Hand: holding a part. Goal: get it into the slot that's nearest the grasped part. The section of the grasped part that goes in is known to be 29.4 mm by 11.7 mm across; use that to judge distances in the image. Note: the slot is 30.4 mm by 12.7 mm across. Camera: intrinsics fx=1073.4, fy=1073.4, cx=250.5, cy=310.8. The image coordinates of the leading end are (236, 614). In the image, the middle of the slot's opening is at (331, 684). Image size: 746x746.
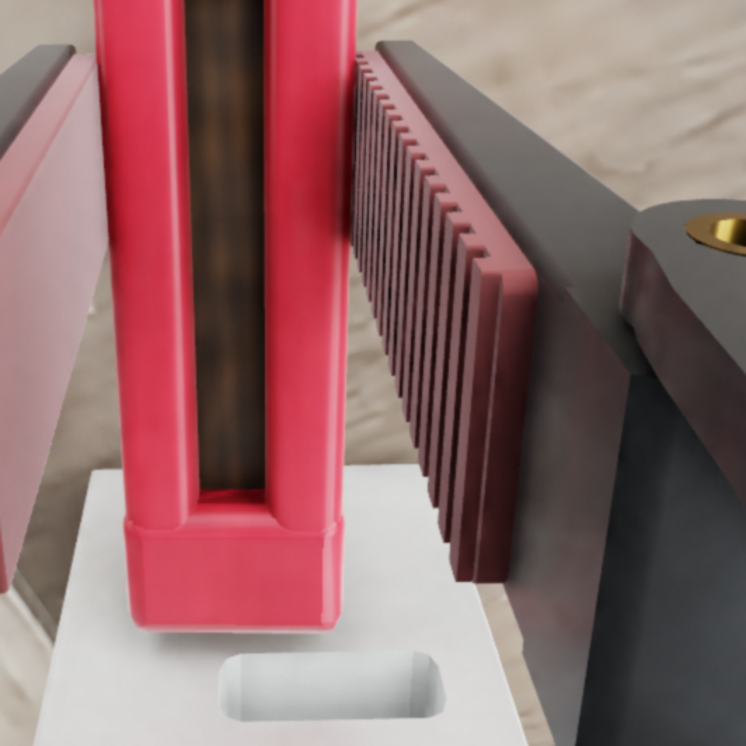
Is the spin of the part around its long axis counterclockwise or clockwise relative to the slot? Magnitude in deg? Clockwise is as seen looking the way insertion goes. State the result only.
clockwise, 2°
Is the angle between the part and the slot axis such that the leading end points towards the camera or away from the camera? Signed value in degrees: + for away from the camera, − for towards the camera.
-1
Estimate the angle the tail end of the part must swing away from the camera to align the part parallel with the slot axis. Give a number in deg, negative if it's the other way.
-1
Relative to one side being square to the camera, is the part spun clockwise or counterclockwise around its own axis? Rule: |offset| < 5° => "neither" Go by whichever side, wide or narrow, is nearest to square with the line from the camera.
neither
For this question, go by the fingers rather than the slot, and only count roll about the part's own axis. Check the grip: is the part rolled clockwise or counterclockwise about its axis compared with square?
clockwise
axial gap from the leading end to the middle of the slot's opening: 6 mm
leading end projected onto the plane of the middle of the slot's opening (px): (236, 645)
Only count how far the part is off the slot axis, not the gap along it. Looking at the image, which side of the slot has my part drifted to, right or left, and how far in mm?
Left, 13 mm
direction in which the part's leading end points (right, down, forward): [0.01, 0.92, 0.39]
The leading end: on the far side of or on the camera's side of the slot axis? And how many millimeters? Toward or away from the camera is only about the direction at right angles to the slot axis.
far side, 7 mm
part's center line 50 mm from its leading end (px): (229, 283)
